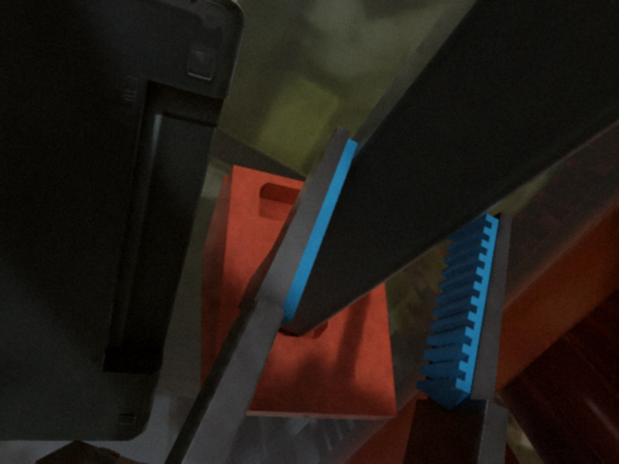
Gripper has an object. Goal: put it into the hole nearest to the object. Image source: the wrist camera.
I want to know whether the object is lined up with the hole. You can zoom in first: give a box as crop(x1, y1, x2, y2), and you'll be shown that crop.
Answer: crop(190, 130, 470, 410)
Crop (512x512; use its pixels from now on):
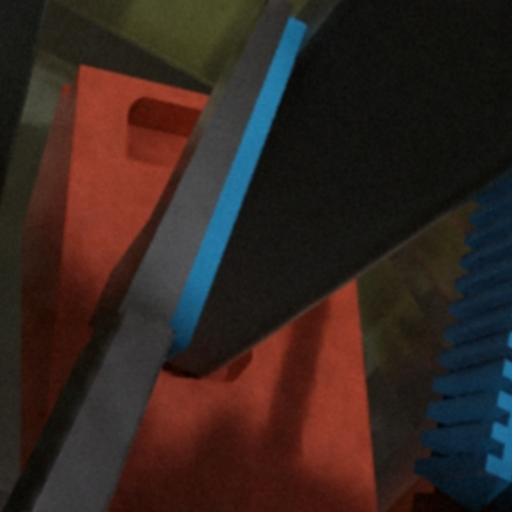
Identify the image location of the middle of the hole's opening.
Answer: (186, 335)
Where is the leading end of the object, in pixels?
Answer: (170, 319)
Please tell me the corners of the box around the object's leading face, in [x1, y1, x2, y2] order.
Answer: [91, 261, 240, 376]
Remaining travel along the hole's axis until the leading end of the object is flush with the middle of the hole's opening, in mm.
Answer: 6.8 mm
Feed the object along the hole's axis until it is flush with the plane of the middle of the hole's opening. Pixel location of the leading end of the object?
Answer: (162, 326)
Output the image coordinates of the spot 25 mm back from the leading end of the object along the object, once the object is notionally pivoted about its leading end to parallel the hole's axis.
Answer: (205, 288)
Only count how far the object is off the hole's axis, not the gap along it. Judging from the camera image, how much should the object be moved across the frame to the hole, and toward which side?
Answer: 7.2 mm toward the right
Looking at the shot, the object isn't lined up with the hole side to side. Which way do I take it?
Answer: Right
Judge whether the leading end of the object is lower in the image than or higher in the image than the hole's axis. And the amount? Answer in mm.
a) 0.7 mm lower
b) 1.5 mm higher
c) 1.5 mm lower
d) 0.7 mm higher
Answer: b
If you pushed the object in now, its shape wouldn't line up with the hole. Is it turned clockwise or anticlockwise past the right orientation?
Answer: It's turned clockwise past it.
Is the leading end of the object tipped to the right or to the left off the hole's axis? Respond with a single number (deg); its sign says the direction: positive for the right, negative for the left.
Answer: +2
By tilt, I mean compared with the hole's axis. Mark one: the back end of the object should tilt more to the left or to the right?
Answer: right
